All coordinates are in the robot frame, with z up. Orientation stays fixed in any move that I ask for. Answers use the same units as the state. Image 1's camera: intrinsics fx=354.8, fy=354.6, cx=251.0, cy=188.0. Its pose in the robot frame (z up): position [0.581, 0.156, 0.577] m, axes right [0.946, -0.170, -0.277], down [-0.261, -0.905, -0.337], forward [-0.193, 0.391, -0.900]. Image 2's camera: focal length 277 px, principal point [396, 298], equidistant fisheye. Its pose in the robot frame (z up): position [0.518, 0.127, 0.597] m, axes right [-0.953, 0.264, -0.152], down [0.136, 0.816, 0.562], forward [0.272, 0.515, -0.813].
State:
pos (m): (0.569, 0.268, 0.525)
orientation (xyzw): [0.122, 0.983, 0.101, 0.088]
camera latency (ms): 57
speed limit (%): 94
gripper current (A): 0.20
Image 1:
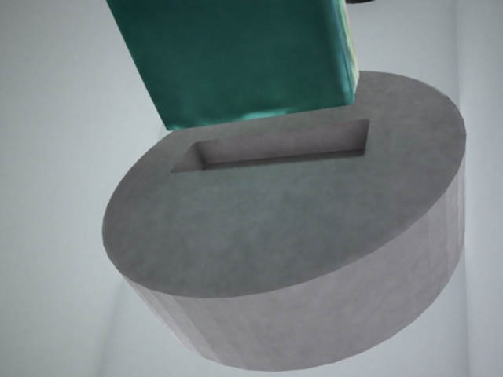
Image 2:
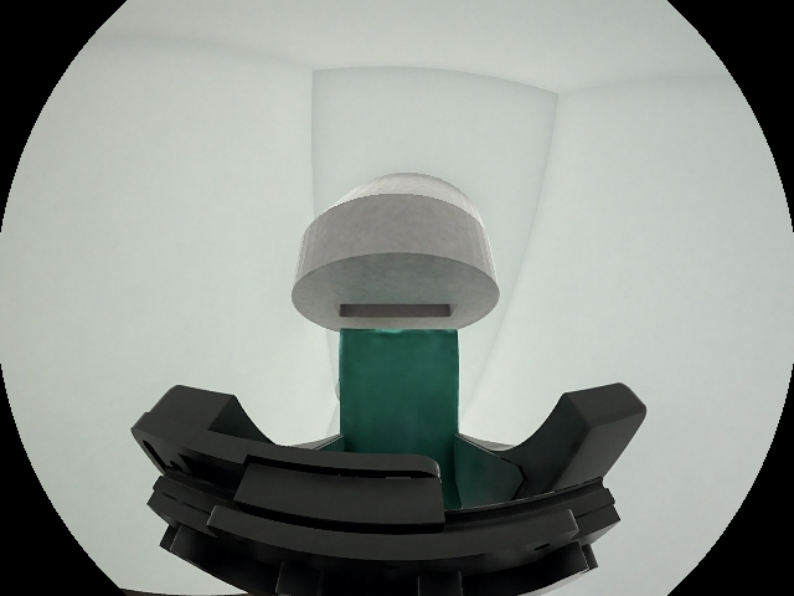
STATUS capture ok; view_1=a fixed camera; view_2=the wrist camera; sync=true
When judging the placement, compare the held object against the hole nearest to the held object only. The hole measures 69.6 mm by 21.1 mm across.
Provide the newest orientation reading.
[0.122, 0.983, 0.101, 0.088]
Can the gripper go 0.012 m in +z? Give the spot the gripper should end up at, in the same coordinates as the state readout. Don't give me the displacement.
(0.569, 0.268, 0.537)
